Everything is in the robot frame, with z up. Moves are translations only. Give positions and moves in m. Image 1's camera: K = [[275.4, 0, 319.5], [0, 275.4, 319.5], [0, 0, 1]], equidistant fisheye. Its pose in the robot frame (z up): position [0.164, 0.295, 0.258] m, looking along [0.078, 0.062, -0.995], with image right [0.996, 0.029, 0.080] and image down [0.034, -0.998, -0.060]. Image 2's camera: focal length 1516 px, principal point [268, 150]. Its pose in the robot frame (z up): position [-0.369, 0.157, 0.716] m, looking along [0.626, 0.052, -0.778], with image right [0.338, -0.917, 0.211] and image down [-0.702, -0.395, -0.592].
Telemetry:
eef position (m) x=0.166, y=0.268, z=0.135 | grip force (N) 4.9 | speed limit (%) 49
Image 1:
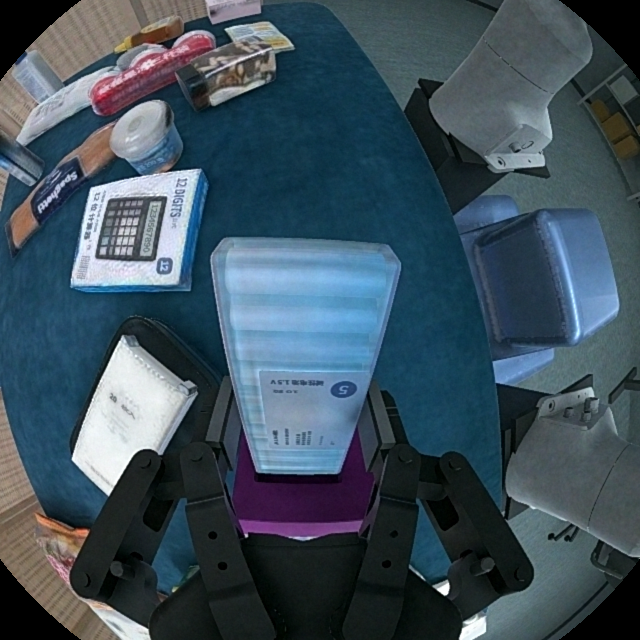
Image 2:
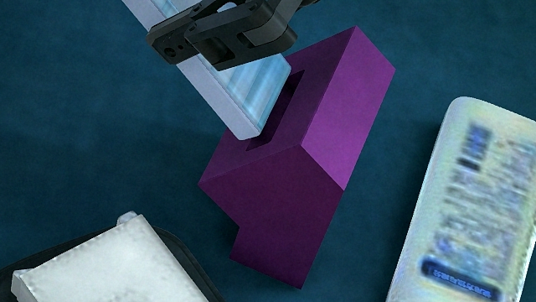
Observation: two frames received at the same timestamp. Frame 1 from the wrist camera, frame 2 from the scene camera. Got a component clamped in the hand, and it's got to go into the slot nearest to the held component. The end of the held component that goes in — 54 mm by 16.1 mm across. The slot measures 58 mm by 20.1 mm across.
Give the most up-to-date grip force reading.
4.9 N
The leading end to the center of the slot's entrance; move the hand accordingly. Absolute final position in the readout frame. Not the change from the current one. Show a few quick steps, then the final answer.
Now at x=0.166, y=0.268, z=0.135
Move by x=0.000, y=-0.005, z=-0.001
x: 0.166 + 0.000 = 0.166
y: 0.268 - 0.005 = 0.263
z: 0.135 - 0.001 = 0.134
Final answer: x=0.166, y=0.263, z=0.134
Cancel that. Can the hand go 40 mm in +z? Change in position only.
x=0.000, y=0.000, z=0.040
